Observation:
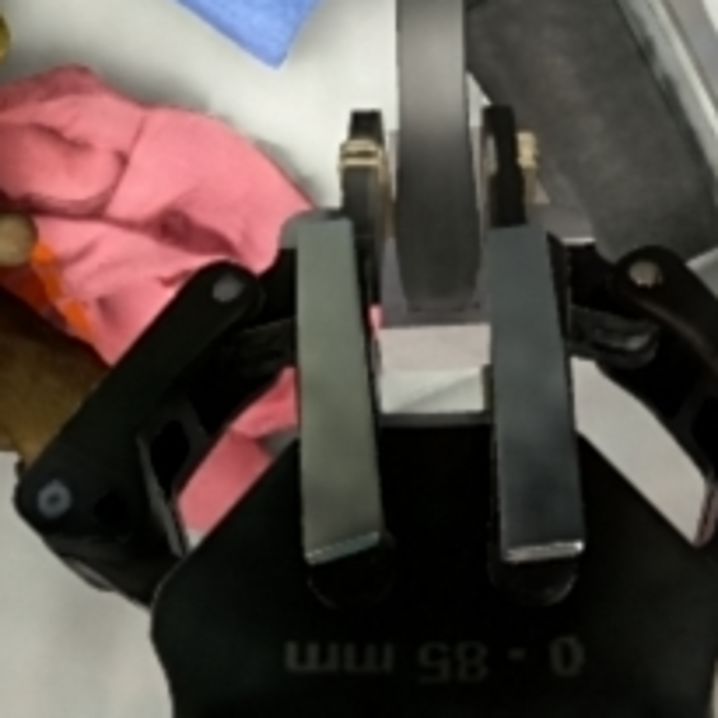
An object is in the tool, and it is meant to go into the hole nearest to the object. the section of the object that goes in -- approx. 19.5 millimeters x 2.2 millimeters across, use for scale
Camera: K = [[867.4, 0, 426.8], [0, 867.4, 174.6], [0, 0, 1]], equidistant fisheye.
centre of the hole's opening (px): [441, 307]
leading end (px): [439, 309]
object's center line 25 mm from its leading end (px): [437, 240]
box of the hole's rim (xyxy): [403, 302, 479, 312]
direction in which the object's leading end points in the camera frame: [0.03, 0.78, 0.63]
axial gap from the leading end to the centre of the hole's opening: 2 mm
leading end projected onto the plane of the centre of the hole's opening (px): [439, 315]
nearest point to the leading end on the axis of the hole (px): [441, 301]
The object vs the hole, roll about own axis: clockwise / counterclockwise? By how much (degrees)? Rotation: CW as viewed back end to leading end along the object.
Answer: clockwise, 1°
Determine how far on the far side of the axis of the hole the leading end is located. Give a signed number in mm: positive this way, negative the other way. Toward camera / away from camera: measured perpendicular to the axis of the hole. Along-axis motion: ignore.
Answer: -3
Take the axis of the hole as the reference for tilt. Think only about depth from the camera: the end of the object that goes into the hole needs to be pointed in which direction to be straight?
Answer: Toward the camera
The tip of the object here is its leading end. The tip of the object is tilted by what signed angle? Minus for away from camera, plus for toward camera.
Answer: -6°
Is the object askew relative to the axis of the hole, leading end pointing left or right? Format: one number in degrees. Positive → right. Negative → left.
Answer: -1
